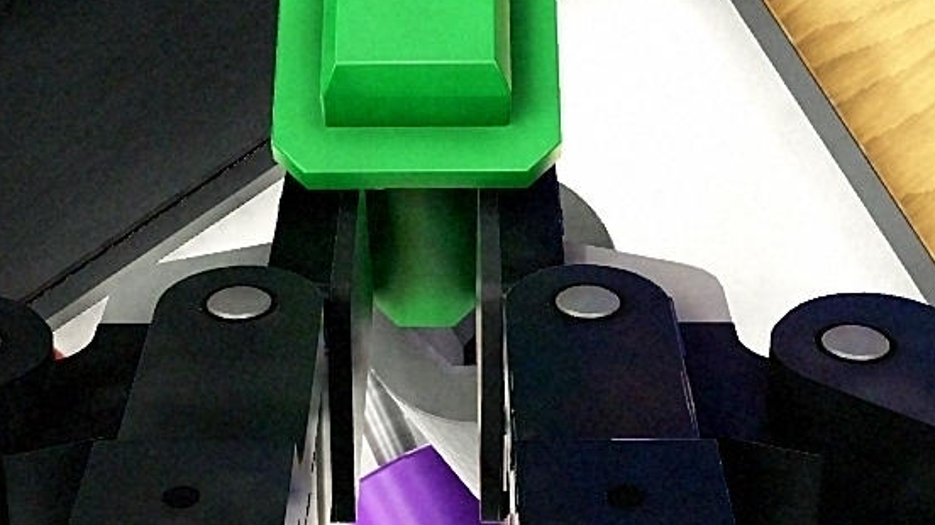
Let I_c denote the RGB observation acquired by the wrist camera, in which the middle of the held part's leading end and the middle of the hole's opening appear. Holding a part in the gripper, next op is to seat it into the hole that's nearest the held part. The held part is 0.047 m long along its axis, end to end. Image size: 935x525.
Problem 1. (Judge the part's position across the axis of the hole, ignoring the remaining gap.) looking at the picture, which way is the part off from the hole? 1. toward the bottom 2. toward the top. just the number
1
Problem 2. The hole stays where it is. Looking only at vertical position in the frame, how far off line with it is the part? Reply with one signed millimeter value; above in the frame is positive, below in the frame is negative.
-2.1 mm
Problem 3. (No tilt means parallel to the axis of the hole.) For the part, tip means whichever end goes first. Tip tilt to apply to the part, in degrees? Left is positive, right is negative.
-12°
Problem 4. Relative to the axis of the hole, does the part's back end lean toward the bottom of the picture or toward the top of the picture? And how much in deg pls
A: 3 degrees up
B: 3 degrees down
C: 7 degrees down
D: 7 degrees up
D
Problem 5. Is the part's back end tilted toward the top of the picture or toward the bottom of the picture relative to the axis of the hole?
up
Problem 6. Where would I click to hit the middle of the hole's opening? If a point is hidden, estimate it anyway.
(483, 290)
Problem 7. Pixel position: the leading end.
(426, 268)
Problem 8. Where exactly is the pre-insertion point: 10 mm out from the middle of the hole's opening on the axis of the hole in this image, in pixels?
(464, 257)
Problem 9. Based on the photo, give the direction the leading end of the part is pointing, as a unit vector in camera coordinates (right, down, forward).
[0.01, 0.55, 0.84]
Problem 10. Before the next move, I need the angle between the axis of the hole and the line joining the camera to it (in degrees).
23 degrees
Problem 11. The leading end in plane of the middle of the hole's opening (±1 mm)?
no
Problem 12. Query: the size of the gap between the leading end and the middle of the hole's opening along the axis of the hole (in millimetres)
13.3 mm
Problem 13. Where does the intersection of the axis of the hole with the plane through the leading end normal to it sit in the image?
(457, 245)
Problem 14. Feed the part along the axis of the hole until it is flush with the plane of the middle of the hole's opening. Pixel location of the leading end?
(455, 311)
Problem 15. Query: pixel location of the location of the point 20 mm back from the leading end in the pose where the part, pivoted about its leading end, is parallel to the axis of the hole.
(377, 192)
